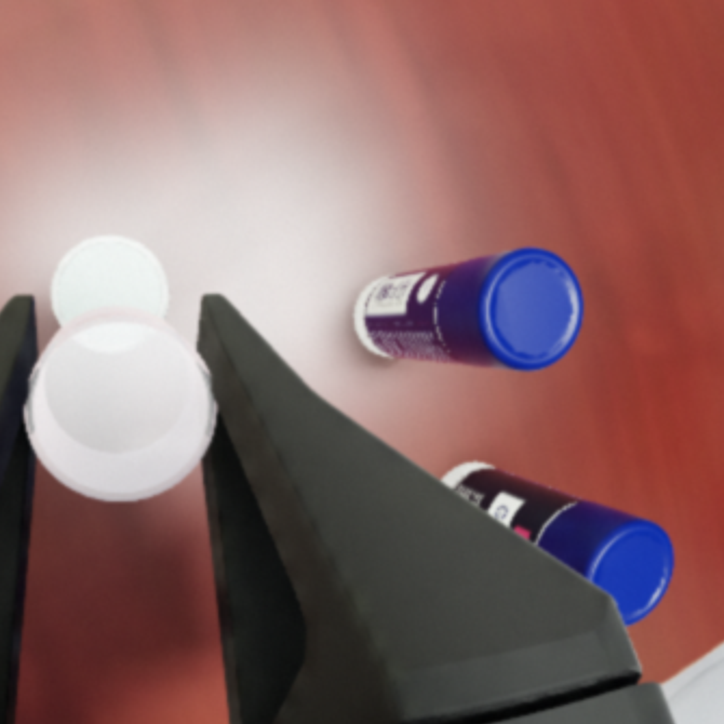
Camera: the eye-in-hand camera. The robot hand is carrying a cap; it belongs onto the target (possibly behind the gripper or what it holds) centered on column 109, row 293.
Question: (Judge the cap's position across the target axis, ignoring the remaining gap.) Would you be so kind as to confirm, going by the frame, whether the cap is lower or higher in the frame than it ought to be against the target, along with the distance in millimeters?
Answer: Lower, 15.3 mm

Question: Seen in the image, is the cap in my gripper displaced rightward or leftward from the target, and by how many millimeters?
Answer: Rightward, 1.6 mm

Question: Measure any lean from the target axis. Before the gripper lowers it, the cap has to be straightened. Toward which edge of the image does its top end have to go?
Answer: Left

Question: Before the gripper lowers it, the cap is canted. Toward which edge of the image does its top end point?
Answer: Right

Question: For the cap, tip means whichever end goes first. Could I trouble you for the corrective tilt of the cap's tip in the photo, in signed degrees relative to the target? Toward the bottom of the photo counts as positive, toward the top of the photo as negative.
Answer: +4°

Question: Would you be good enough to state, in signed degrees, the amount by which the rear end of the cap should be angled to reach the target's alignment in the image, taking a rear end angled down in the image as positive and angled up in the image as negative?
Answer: -4°
